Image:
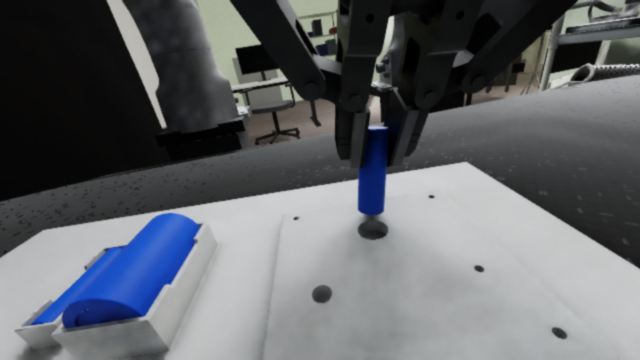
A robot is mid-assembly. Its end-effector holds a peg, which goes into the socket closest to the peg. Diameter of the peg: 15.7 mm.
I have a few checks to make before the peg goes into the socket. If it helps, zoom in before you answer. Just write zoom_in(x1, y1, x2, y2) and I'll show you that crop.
zoom_in(300, 90, 470, 260)
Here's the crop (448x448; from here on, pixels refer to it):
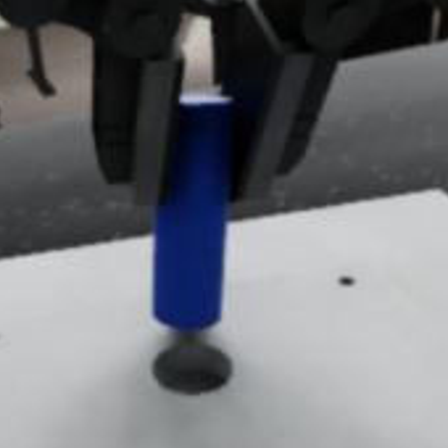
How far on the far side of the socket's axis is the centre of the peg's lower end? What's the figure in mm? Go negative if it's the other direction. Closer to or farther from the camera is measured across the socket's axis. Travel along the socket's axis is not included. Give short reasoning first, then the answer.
Lower end at (186,316), socket at (191,367)
Gap along the axis ≈ 5.7 mm
Pushed straight in, it lands at (187,336)
Its miss has a component of 31.0 px away from the camera
Scale that way ≈ 2.71 px/mm
Offset = 31.0 / 2.71 = 11.4 mm
=> 11.4
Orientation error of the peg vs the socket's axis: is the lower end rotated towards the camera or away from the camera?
Towards
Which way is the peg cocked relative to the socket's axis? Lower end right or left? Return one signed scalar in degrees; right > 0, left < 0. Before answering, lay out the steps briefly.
Lower end at (186,316)
30 mm back along its center line: (191,188)
If it were straight, that would be at (178,197)
The difference has a component of 14.0 px right
At about 4.79 px/mm, that's 14.0 / 4.79 = 2.9 mm
Its top leans asin(2.9 / 30) = 6° that way, so its lower end points left
=> -6
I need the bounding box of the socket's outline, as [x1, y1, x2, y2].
[151, 343, 232, 393]
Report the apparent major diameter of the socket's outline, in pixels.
81
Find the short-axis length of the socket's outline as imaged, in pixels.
50
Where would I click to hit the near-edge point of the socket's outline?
(193,393)
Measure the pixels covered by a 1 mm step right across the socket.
4.7
